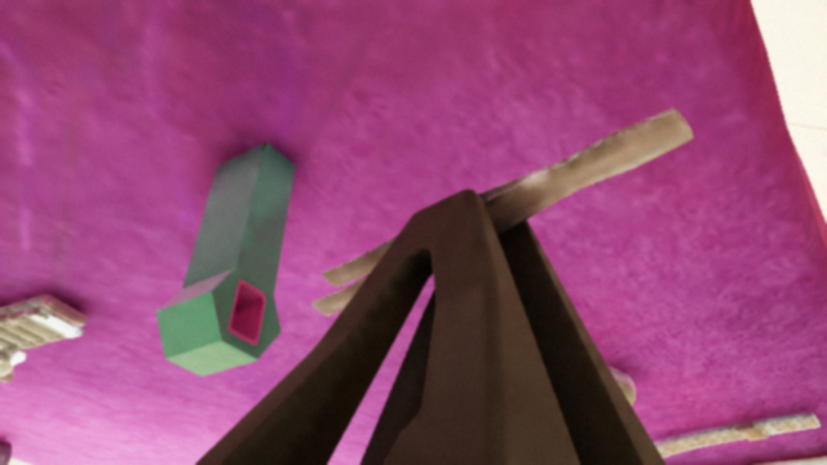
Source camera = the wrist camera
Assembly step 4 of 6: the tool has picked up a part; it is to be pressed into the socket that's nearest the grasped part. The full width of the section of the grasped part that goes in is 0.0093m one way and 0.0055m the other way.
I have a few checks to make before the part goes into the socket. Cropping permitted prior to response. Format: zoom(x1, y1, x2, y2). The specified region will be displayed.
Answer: zoom(160, 200, 370, 410)
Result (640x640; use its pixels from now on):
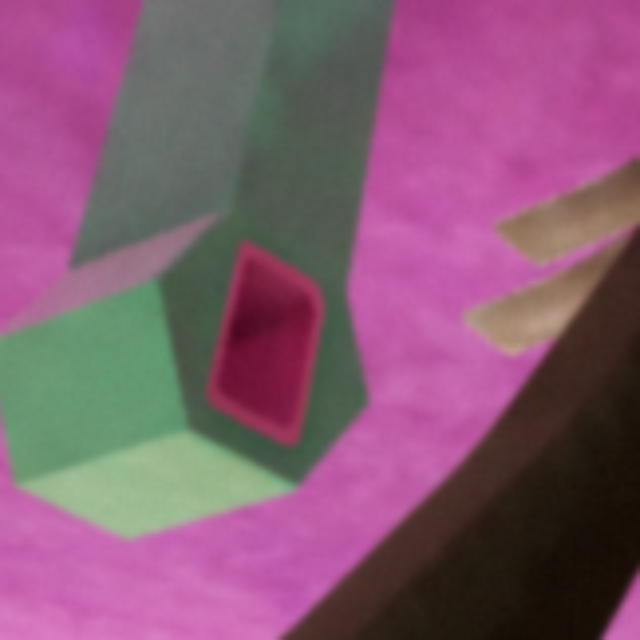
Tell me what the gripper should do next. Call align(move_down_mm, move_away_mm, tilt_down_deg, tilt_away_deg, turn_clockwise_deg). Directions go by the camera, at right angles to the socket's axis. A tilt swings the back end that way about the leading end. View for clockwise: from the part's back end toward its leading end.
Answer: align(-1.7, -3.3, 6, 1, -11)
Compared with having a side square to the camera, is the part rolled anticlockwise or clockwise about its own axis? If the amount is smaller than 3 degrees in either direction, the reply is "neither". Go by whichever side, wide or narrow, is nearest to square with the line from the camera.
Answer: anticlockwise
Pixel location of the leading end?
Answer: x=497, y=290
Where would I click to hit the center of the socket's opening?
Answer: x=268, y=343
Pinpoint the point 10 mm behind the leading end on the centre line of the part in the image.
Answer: x=600, y=240
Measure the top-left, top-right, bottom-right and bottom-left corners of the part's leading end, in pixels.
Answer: x=487, y=222, x=535, y=262, x=508, y=360, x=458, y=320
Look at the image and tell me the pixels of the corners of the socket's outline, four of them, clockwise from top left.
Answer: x=245, y=253, x=318, y=298, x=292, y=433, x=214, y=392
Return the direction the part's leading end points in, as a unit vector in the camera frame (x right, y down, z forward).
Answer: [-0.76, 0.39, 0.52]
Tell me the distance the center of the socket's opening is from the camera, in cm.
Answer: 17.1 cm
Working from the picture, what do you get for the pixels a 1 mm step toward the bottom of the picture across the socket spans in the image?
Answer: 13.7
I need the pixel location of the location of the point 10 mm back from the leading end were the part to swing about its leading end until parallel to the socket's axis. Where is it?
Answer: x=608, y=253
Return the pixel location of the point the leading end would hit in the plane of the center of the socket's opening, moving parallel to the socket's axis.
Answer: x=305, y=354
